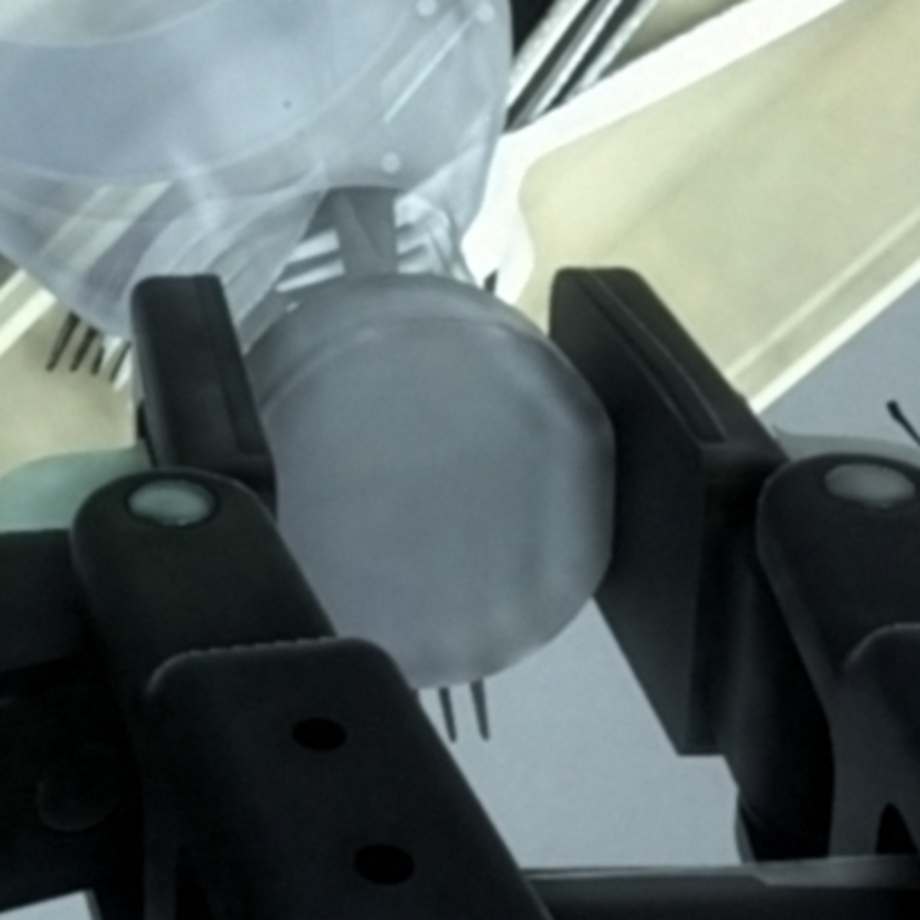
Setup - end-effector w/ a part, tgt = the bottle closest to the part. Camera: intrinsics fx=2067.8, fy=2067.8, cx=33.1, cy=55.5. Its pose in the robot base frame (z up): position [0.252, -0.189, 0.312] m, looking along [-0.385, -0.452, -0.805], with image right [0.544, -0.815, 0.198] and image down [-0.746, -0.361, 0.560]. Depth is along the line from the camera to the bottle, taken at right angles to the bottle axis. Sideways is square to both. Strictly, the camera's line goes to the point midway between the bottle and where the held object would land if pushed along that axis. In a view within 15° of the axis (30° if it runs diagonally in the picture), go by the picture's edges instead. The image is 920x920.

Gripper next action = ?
Tilt the part's rear end 26.5° away from the camera, pivoting on its leading end. Then slide it straight on.
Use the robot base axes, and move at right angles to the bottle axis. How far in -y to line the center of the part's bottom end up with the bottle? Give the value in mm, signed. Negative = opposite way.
0.3
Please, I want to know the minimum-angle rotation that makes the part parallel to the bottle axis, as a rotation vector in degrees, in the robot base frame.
[22, -15, 0]
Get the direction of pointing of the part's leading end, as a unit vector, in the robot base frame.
[-0.26, -0.36, -0.89]
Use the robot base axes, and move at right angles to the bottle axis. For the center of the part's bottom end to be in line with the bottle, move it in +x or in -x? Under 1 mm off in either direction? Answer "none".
none
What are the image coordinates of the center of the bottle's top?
[363, 369]
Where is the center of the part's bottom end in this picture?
[395, 448]
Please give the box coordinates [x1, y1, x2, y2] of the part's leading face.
[209, 269, 581, 623]
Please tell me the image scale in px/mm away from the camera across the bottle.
8.3
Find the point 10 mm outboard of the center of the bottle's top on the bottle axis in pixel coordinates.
[405, 456]
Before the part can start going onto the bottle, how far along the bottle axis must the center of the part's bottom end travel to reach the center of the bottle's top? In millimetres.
8.9 mm
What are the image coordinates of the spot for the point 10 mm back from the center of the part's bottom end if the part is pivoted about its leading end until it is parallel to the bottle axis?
[441, 543]
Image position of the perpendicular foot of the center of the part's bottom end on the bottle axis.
[400, 447]
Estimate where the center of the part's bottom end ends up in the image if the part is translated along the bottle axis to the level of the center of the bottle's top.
[359, 371]
